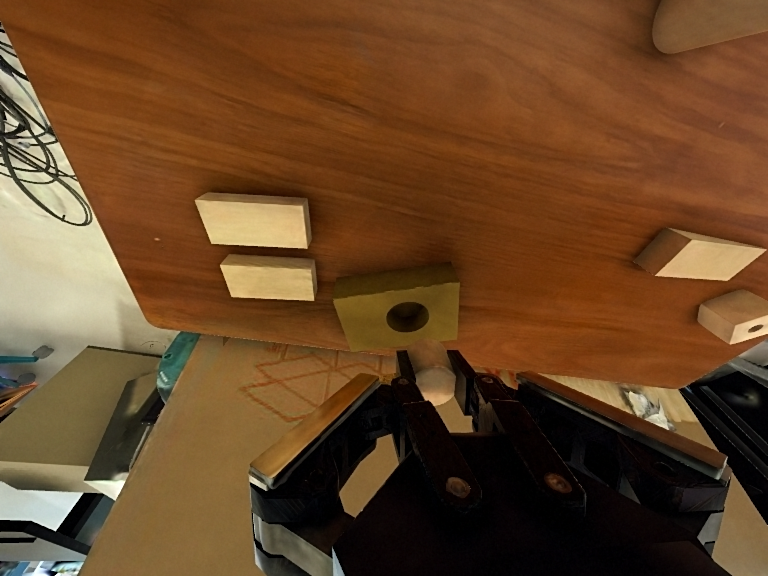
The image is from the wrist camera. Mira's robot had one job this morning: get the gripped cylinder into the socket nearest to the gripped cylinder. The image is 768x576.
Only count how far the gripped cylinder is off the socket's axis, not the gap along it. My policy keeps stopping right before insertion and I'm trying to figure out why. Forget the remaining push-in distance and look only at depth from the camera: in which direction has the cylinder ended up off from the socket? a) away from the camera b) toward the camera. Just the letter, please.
a

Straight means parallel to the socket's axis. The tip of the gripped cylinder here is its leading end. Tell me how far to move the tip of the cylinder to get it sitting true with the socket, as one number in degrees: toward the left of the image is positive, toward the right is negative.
-3°

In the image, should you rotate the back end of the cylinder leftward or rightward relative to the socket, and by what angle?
Leftward, 3°

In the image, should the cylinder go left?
Yes

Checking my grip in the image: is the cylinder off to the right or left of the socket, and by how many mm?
Right, 7.5 mm

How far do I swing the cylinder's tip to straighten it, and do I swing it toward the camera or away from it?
17°, toward the camera

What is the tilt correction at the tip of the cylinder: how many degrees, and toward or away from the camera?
17° toward the camera

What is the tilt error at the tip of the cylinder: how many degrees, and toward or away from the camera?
17° away from the camera
